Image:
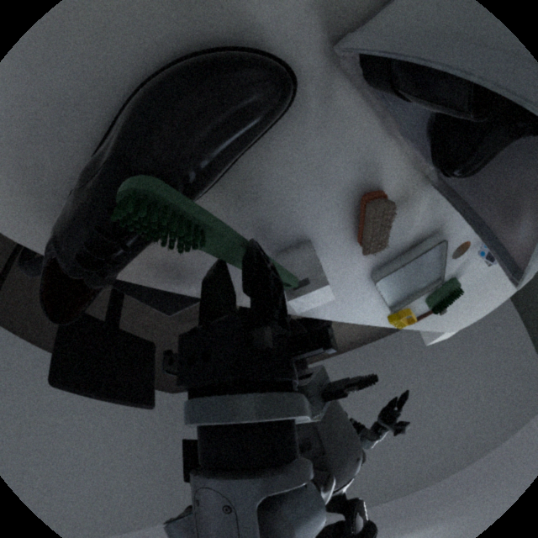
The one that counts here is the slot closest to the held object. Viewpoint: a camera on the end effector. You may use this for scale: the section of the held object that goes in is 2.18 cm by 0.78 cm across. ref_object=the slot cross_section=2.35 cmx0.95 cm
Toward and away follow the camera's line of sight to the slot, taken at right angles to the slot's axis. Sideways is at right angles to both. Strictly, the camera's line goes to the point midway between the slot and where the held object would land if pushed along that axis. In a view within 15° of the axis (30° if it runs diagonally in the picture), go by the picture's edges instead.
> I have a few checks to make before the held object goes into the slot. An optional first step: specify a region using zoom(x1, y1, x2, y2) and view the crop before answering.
zoom(260, 230, 360, 330)
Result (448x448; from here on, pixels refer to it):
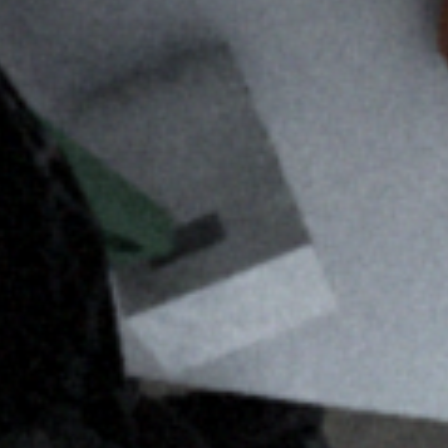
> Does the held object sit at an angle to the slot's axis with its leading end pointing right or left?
right
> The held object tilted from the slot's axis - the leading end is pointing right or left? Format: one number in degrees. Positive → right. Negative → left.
11
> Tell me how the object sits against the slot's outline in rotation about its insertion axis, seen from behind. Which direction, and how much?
Clockwise, 17 degrees
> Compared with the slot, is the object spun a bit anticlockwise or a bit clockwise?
clockwise
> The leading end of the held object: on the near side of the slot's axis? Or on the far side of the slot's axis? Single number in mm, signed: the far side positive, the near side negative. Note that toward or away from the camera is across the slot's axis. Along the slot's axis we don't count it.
-2.0
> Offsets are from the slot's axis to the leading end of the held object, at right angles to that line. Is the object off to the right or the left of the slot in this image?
The left
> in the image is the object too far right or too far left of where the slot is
too far left
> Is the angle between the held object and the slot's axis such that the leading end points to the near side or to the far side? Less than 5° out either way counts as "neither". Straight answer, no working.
far side
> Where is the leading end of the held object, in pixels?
[147, 245]
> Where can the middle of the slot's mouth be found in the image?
[180, 242]
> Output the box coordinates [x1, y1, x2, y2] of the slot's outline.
[134, 210, 227, 274]
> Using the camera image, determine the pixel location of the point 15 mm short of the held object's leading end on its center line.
[121, 230]
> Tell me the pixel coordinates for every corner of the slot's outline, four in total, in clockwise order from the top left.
[134, 245], [217, 210], [227, 239], [142, 274]
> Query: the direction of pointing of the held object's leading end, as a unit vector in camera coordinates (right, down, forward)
[0.49, 0.29, 0.82]
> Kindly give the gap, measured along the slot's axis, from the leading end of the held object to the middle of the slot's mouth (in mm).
10.3
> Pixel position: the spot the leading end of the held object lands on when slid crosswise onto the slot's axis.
[167, 223]
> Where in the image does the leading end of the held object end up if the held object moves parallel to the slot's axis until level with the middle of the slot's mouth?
[160, 263]
